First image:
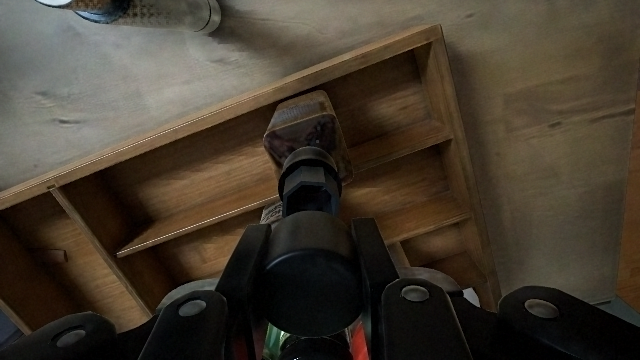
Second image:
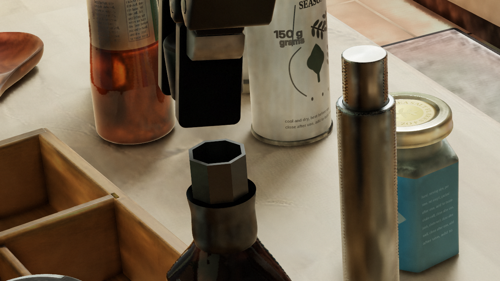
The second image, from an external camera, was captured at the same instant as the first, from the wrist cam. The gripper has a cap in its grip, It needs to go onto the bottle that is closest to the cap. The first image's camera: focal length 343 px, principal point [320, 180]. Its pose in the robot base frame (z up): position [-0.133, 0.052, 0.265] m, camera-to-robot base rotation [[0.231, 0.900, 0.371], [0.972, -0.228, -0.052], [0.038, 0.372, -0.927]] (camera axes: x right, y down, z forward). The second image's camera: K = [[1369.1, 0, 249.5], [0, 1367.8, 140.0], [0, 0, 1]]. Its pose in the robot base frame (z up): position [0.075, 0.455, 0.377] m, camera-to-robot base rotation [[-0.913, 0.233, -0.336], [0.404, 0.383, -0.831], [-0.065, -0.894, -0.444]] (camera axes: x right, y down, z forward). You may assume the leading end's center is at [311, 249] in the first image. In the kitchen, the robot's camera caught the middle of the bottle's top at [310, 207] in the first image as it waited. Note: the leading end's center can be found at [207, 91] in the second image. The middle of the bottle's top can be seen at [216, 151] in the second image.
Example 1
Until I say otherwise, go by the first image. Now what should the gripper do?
Move the cap 2 mm towards the camera. Then push it straight on.
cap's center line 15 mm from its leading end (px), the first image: [311, 282]
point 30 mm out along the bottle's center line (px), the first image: [312, 256]
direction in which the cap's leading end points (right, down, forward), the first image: [-0.02, -0.37, 0.93]
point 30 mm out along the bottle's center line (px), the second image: [210, 76]
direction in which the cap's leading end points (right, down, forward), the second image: [0.07, 0.90, 0.43]
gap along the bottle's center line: 24 mm
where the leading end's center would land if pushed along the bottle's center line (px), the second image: [212, 152]
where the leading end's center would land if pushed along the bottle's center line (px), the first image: [310, 211]
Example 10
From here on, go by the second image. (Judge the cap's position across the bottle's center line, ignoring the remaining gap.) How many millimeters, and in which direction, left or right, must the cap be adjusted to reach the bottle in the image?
2 mm, right
